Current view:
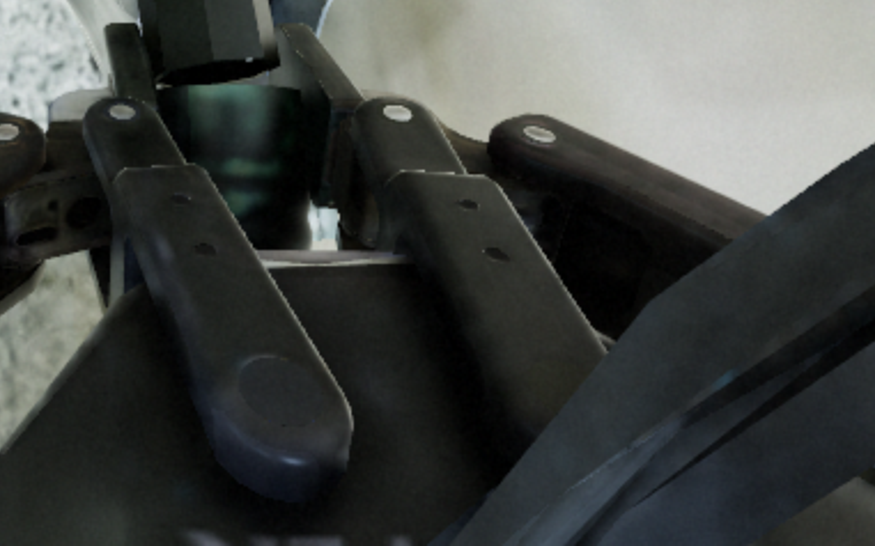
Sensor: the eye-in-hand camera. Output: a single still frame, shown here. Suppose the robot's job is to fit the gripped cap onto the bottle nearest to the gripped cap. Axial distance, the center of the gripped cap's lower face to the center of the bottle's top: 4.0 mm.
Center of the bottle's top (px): (213, 74)
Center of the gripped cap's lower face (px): (218, 93)
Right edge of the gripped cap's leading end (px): (301, 92)
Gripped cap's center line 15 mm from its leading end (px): (222, 172)
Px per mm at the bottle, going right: 5.2
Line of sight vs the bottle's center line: 78.7°
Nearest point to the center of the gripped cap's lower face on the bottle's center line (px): (216, 94)

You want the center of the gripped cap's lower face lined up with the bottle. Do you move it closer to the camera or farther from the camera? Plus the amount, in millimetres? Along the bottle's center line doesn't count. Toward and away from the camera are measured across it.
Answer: Hard to tell from this view: probably between 5 mm closer and 6 mm farther. I'd look again from closer, or from another side.

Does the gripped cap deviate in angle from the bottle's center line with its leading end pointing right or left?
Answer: Right

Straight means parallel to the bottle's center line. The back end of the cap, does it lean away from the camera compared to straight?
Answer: Yes
